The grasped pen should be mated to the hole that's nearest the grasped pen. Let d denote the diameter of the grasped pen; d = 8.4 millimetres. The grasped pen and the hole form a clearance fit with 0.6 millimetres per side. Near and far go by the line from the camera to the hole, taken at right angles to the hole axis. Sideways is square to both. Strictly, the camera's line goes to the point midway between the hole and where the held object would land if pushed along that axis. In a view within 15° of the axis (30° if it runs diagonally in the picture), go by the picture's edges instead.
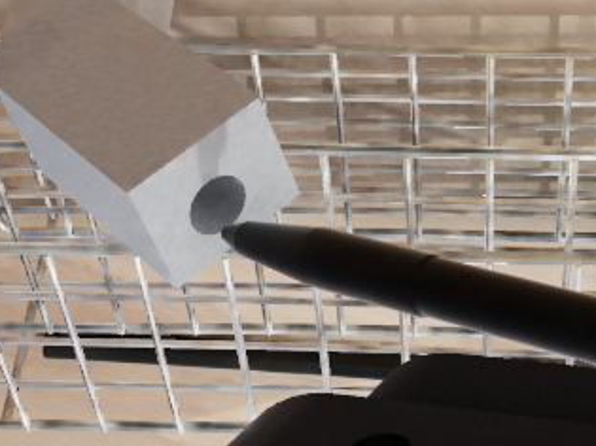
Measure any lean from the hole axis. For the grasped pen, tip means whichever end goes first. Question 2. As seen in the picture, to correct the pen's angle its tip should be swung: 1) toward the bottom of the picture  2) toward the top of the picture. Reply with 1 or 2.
2
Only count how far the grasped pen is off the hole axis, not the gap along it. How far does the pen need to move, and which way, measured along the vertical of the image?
2 mm toward the top
